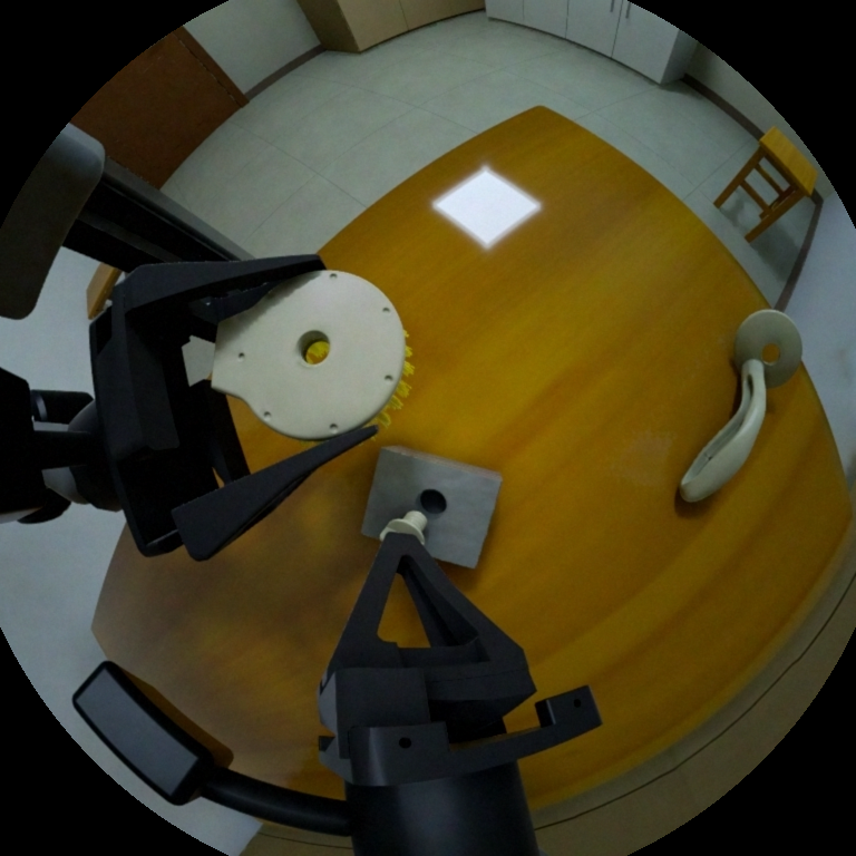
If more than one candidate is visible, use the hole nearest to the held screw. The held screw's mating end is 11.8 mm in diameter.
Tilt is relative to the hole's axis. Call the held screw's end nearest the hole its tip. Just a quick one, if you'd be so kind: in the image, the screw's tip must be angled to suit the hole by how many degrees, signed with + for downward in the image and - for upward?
+22°
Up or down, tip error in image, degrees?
Up 22°
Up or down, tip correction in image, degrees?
Down 22°
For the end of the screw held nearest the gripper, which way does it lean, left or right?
left
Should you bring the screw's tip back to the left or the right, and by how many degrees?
The left, 12°
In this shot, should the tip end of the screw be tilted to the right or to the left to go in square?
It should be tilted to the left.
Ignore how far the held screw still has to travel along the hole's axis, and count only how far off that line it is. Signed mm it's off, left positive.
5.9 mm
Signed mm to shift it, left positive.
-5.9 mm
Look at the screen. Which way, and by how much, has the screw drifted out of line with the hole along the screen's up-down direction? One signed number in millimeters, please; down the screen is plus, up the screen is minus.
+6.5 mm
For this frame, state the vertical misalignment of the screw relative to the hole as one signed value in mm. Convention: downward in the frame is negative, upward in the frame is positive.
-6.5 mm
